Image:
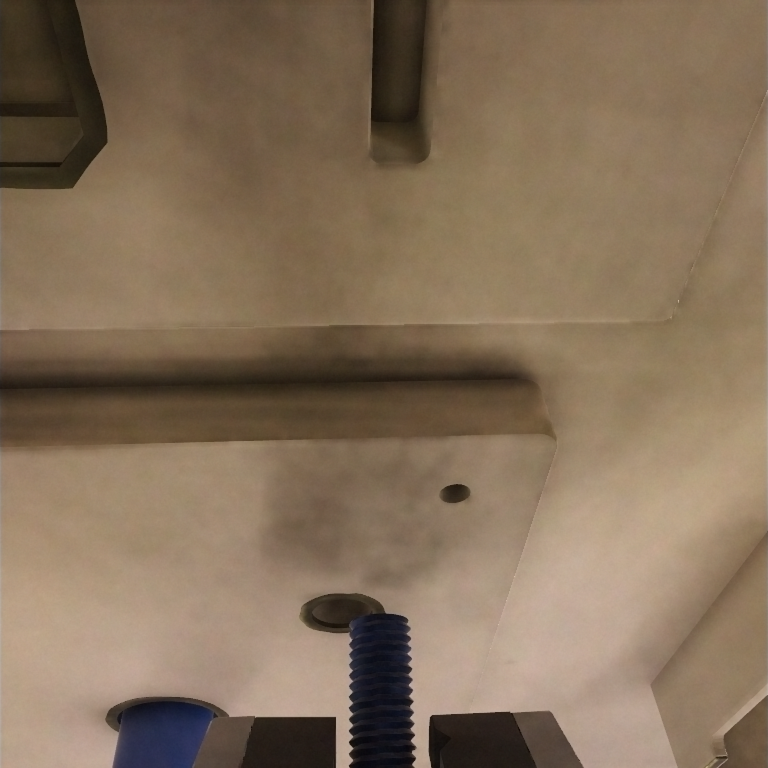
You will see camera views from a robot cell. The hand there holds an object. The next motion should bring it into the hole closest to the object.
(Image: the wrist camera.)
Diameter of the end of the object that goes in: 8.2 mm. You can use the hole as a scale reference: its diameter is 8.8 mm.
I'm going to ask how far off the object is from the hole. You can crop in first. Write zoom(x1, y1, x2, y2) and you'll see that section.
zoom(230, 428, 570, 768)
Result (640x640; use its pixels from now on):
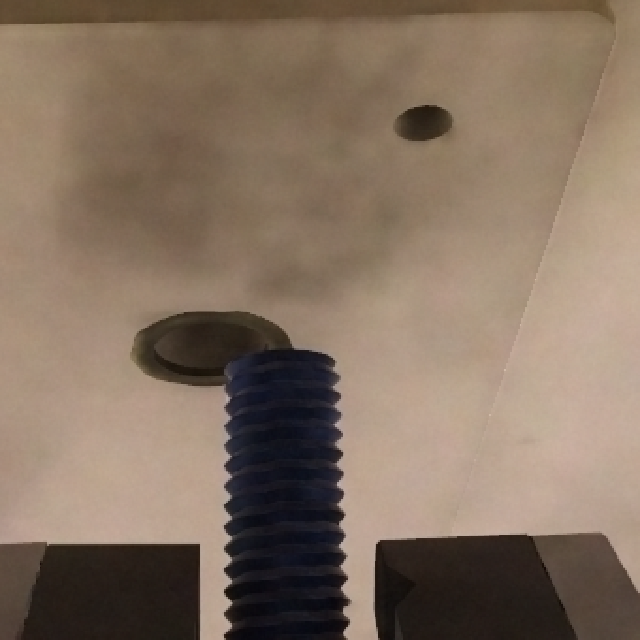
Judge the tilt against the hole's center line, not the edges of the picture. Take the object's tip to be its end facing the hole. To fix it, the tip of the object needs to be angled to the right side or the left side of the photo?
It needs to be angled to the left side.
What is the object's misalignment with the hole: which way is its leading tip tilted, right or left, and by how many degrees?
Right, 2 degrees
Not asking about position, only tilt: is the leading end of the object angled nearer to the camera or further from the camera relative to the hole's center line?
Nearer
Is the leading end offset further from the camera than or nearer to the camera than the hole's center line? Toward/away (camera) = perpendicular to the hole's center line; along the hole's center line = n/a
Nearer
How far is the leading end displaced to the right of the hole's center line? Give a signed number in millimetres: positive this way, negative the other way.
5.2
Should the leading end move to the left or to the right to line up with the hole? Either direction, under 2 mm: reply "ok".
Left
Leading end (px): [282, 365]
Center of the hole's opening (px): [211, 350]
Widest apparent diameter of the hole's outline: 114 px
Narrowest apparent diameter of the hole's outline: 54 px
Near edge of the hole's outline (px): [208, 322]
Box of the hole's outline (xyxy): [153, 322, 267, 376]
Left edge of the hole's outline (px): [153, 353]
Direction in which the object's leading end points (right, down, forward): [-0.03, -0.83, 0.56]
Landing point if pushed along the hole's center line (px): [277, 299]
